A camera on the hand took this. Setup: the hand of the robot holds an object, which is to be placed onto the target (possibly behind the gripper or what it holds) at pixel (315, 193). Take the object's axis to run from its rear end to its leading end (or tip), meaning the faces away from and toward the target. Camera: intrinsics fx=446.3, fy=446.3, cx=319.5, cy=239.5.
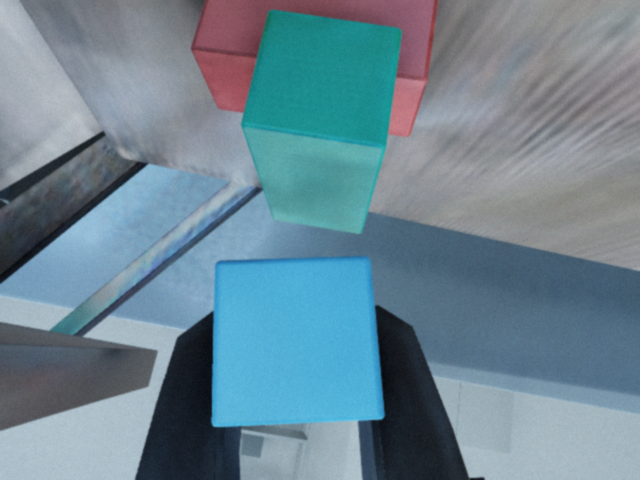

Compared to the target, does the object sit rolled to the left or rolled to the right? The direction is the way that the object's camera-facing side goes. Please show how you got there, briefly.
Across its leading end, its midline runs from (237, 290) to (353, 286)
Matched to the target, that would run from (237, 291) to (353, 286)
So it's rolled about 2° to the right
So: right
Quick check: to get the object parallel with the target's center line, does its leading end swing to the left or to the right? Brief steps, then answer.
Leading end at (295, 288)
20 mm back along its center line: (298, 374)
If it were straight, that would be at (279, 373)
The difference has a component of 18.4 px to the right
At about 4.32 px/mm, that's 18.4 / 4.32 = 4.3 mm
Its rear end leans asin(4.3 / 20) = 12° that way, so its leading end points to the left
So: right
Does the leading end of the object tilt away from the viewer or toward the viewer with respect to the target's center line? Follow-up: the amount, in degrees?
away, 2°
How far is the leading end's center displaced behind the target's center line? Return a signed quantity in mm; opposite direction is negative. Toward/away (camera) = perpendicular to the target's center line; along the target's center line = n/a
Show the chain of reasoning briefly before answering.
Leading end at (295, 288), target at (315, 193)
Gap along the axis ≈ 25.5 mm
Pushed straight on, it lands at (314, 192)
Its miss has a component of 0.3 px toward the viewer
Scale that way ≈ 1.41 px/mm
Offset = 0.3 / 1.41 = 0.2 mm
So: -0.2
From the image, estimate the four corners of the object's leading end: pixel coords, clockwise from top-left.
(213, 258), (371, 254), (343, 306), (251, 309)
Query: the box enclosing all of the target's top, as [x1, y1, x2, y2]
[237, 122, 389, 236]
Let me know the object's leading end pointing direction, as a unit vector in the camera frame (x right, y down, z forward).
[-0.04, -0.95, 0.30]
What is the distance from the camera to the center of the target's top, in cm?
11.7 cm
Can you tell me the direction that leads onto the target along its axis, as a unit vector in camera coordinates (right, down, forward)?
[0.17, -0.95, 0.27]
